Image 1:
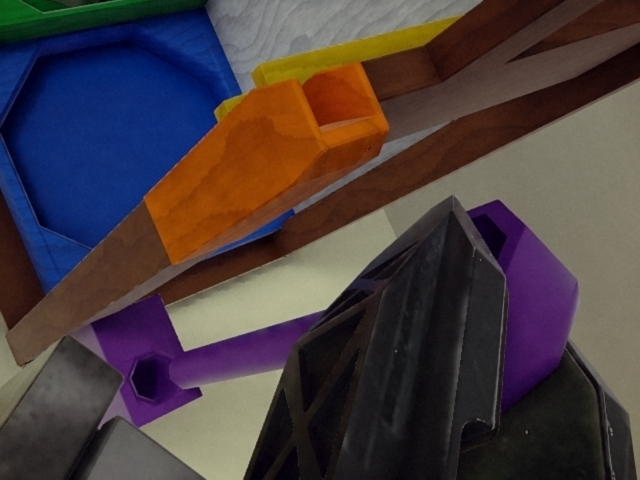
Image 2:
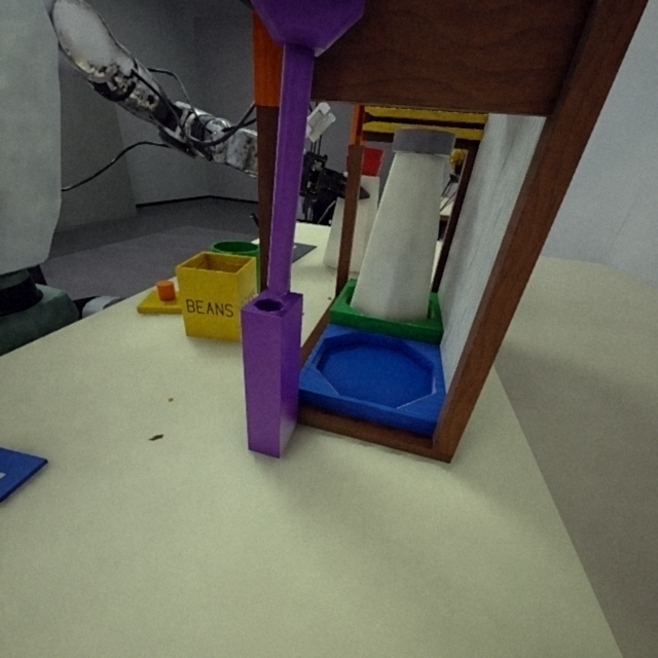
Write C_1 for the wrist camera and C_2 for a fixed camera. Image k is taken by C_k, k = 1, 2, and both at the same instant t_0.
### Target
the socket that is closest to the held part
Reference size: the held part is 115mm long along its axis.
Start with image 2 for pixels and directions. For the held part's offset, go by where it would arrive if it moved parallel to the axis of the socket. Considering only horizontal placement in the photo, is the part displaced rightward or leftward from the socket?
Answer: It's displaced rightward.
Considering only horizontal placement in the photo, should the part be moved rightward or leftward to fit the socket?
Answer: It should be moved leftward.
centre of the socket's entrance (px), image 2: (269, 304)
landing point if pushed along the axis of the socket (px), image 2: (277, 307)
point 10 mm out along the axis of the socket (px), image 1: (167, 373)
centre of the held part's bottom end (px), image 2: (277, 292)
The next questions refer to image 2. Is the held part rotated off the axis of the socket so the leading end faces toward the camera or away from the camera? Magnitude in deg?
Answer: away, 4°
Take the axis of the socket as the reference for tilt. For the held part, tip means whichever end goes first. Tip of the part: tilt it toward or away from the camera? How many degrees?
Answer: Toward, 4°
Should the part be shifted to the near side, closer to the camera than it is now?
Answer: No
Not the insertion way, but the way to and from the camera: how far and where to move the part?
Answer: 2.9 mm farther from the camera
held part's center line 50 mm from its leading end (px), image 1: (284, 345)
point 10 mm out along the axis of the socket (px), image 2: (269, 284)
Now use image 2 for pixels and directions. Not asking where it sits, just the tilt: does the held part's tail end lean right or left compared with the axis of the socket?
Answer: right
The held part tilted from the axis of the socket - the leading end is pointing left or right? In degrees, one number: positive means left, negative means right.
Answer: 4
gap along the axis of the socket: 7.3 mm
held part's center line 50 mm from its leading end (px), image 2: (288, 168)
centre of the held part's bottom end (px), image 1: (181, 371)
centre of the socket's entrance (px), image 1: (155, 377)
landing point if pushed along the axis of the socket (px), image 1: (172, 374)
